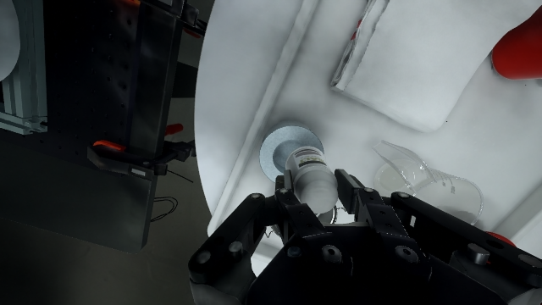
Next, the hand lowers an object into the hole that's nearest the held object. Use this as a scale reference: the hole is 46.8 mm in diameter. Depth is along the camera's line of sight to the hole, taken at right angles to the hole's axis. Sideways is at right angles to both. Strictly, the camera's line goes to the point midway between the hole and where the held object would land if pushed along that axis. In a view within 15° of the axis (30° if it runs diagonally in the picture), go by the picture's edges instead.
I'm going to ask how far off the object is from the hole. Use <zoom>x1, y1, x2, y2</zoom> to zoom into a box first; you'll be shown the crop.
<zoom>250, 90, 360, 200</zoom>
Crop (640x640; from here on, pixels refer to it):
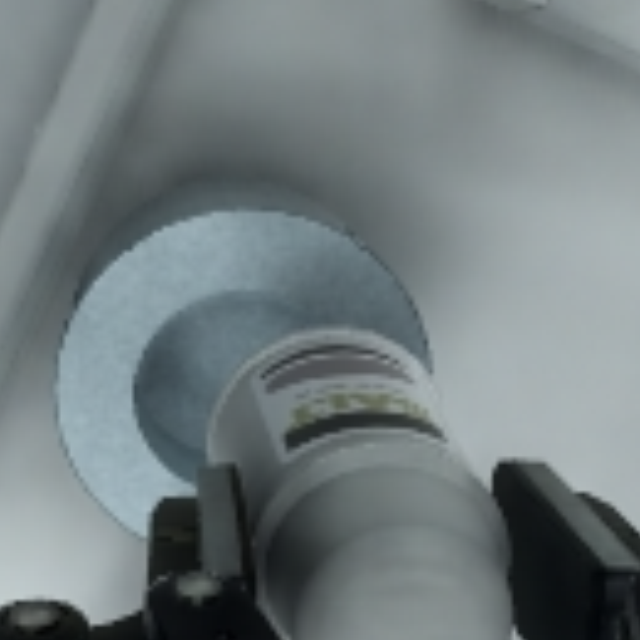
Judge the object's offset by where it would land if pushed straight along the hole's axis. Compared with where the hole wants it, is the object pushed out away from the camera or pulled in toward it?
Pushed out
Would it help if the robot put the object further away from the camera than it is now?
No
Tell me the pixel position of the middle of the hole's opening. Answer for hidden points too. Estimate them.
[241, 395]
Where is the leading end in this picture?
[325, 439]
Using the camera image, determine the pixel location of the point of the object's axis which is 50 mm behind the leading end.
[378, 565]
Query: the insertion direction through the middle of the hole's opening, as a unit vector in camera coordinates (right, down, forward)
[0.03, -0.29, 0.96]
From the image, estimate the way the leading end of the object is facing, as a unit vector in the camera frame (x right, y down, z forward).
[0.03, -0.30, 0.95]
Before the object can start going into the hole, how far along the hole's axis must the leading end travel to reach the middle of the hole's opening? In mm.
Can't tell exactly from this far: about 18 to 41 mm. A closer look would help.
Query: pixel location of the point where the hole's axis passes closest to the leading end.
[251, 437]
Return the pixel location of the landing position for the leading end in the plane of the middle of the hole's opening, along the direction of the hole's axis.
[307, 397]
